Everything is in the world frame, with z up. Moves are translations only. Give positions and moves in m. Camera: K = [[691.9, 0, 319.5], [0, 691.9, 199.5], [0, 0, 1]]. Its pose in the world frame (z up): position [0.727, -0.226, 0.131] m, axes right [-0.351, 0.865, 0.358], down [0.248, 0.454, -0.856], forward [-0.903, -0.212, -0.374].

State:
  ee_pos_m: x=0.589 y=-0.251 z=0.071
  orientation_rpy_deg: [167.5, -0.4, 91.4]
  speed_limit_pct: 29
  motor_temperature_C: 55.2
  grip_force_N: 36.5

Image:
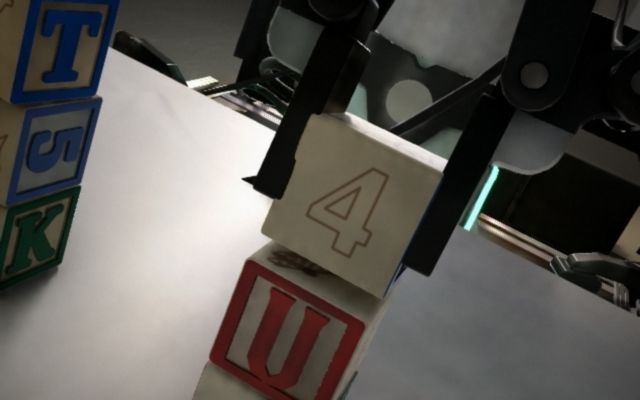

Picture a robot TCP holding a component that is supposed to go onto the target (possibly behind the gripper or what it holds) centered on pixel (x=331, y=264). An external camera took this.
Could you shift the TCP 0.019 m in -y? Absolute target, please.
x=0.589 y=-0.270 z=0.071
